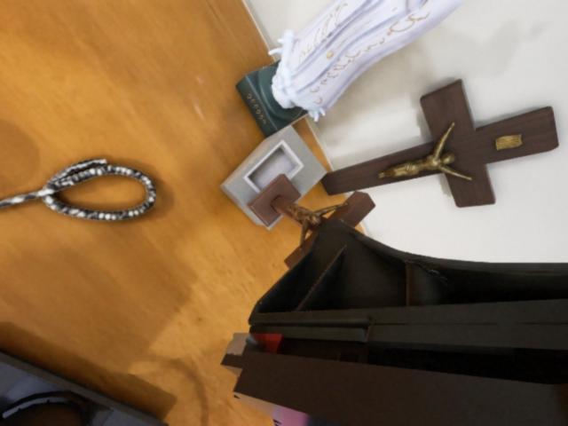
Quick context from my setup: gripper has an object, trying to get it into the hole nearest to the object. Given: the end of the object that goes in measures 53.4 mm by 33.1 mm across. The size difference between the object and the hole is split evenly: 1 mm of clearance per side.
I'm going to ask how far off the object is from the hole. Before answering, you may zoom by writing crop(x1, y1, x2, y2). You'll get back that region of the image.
crop(180, 110, 350, 280)
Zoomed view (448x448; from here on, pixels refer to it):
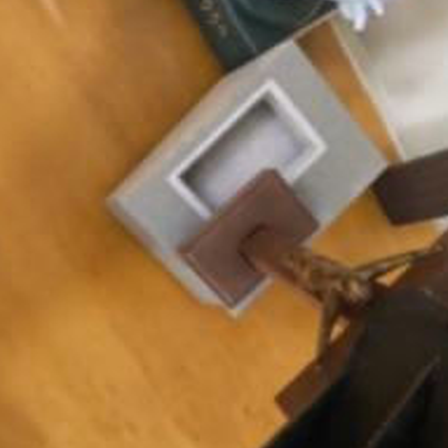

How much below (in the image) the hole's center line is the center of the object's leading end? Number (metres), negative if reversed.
0.0311

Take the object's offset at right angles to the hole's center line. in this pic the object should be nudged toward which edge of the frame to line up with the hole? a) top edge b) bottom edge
a

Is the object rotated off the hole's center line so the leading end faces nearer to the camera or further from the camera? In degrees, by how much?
0 degrees

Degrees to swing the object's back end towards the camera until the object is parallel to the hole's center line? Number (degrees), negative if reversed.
0

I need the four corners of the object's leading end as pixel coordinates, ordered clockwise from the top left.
(172, 249), (265, 165), (311, 223), (223, 304)

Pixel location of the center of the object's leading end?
(244, 235)

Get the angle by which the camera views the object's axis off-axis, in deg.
17 degrees

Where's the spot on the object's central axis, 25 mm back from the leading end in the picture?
(260, 243)

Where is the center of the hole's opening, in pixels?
(249, 162)

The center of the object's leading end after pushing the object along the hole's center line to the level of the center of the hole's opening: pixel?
(239, 233)

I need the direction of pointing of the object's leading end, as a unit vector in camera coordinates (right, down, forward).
[-0.31, -0.18, 0.93]

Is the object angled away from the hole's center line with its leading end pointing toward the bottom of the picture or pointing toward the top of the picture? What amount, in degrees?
down, 1 degree

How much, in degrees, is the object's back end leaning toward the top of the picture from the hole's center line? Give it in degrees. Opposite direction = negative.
1

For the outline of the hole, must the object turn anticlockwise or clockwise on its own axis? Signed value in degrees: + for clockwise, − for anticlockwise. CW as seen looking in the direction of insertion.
-2

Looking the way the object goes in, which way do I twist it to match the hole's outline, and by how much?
Counterclockwise, 2°
